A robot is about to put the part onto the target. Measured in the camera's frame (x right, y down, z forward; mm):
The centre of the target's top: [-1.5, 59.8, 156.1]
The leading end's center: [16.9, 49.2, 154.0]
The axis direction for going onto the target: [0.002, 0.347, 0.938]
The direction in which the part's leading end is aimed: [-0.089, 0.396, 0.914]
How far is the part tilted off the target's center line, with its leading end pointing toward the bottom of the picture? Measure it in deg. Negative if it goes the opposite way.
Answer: 3

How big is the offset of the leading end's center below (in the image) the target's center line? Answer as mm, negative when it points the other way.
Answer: -9.2

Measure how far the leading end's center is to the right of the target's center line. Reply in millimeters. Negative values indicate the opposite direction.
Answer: 18.4

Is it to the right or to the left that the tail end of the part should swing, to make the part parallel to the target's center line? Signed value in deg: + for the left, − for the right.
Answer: 5
